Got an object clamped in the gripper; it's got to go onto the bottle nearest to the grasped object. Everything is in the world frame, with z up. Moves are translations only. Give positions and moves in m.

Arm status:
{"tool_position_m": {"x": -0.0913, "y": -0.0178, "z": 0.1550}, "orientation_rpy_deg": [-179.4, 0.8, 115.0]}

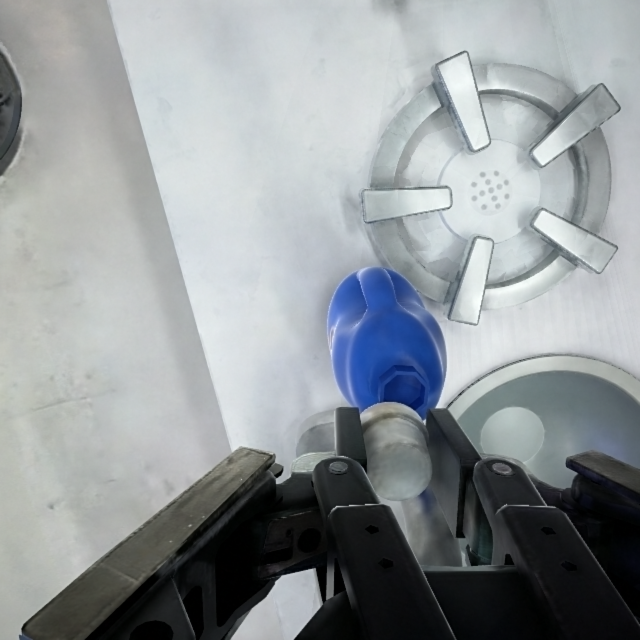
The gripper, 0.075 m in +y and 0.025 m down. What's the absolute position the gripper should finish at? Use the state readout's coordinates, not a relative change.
{"x": -0.0913, "y": 0.0572, "z": 0.1300}
